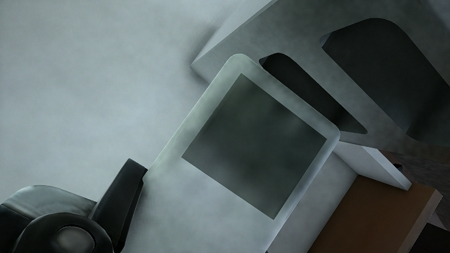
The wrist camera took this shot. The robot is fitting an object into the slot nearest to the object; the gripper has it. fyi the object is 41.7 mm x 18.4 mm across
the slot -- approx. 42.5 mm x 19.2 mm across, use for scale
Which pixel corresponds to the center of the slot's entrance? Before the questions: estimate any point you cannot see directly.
(312, 96)
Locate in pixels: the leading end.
(284, 93)
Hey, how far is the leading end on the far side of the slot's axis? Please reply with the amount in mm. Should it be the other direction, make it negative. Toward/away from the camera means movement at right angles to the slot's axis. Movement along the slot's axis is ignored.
-6
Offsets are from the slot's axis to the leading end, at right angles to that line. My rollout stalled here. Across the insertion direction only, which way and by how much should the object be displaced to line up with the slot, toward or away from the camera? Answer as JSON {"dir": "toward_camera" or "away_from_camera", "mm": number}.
{"dir": "away_from_camera", "mm": 6}
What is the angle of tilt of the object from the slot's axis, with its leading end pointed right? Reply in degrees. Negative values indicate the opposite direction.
0
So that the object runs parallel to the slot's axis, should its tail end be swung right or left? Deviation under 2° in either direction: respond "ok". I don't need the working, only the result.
ok
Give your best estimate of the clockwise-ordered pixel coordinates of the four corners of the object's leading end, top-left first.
(241, 47), (346, 130), (318, 128), (230, 61)
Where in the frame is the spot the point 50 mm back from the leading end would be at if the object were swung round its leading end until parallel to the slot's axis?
(193, 226)
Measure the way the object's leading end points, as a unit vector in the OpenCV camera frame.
[0.58, -0.81, 0.08]
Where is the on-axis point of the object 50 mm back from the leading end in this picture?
(193, 225)
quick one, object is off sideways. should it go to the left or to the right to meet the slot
to the right
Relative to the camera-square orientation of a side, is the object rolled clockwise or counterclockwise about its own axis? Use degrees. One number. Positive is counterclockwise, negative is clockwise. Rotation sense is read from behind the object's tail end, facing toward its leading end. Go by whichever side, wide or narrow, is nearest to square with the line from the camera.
-15
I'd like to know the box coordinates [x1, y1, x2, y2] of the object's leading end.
[230, 47, 346, 130]
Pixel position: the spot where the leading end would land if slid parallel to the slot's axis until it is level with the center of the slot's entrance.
(295, 78)
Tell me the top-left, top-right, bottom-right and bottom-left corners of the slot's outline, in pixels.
(255, 60), (283, 50), (373, 135), (332, 129)
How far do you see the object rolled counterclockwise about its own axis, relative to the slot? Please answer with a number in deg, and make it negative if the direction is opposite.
9
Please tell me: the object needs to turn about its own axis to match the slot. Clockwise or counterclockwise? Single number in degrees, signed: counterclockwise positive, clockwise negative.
-9
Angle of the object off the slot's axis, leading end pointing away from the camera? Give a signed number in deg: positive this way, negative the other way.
-1
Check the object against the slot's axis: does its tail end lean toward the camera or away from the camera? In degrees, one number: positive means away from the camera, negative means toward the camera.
1
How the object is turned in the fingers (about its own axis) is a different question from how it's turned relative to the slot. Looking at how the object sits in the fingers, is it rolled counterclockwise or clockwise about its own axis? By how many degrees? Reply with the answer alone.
counterclockwise, 7°
